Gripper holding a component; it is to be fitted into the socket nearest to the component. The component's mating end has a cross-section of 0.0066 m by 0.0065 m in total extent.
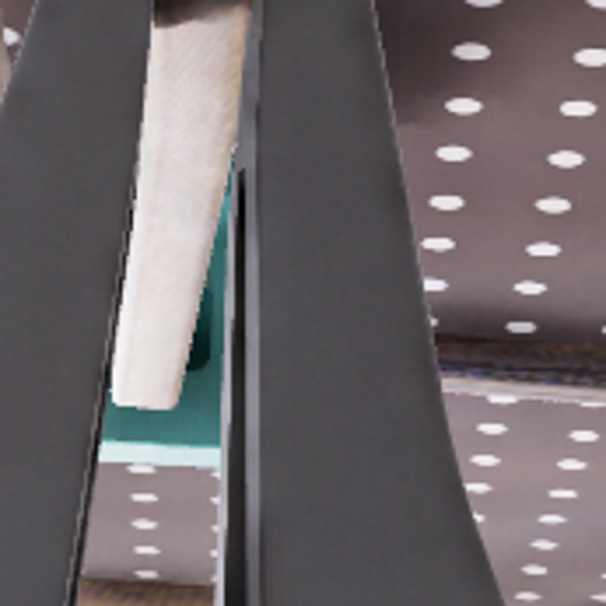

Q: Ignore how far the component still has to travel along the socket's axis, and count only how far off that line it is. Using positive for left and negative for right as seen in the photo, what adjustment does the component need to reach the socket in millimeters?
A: -1 mm

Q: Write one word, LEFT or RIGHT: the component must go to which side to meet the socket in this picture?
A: RIGHT

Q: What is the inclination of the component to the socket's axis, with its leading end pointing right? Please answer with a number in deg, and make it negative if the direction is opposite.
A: -4

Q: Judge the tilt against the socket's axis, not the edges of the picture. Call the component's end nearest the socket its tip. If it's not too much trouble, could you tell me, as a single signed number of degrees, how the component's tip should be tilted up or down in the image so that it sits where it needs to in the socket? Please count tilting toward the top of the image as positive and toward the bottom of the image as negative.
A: +5°

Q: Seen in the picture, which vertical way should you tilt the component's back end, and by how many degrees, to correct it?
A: Down, 5°

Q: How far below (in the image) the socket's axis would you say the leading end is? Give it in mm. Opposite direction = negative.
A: 6

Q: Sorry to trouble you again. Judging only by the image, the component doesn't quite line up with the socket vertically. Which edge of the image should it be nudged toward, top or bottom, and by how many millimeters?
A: Top, 6 mm
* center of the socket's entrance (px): (161, 315)
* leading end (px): (146, 374)
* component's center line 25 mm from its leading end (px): (153, 319)
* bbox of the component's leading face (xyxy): [110, 336, 183, 411]
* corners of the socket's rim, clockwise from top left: (113, 260), (214, 265), (209, 372), (106, 367)
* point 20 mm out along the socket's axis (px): (153, 288)
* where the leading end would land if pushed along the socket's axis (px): (147, 375)
